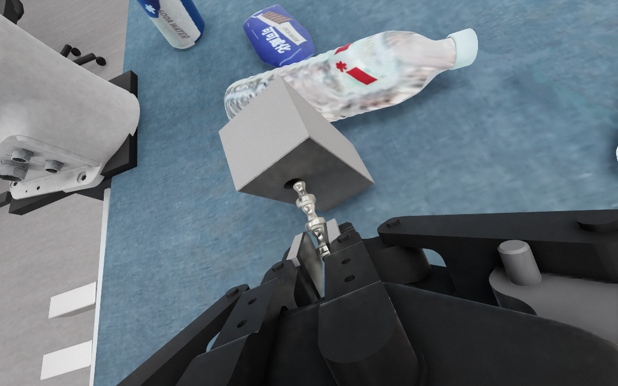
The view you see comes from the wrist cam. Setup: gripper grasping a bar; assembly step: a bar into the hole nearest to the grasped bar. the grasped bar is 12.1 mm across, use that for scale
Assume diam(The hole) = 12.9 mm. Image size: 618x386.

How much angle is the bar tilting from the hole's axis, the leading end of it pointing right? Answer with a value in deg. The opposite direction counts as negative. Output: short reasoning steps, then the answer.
Leading end at [298, 183]
30 mm back along its center line: [315, 225]
If it were straight, that would be at [316, 225]
The difference has a component of 0.3 px left
At about 1.71 px/mm, that's 0.3 / 1.71 = 0.2 mm
Its back end leans asin(0.2 / 30) = 0° that way
=> 0
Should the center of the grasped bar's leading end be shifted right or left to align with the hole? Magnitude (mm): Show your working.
Leading end at [298, 183], hole at [293, 183]
Gap along the axis ≈ 3.0 mm
Pushed straight in, it lands at [296, 179]
Its miss has a component of 5.0 px right
Scale that way ≈ 1.55 px/mm
Offset = 5.0 / 1.55 = 3.2 mm
=> left, 3.2 mm
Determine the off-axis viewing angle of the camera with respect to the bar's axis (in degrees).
64 degrees
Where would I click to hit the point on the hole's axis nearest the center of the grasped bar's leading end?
[294, 187]
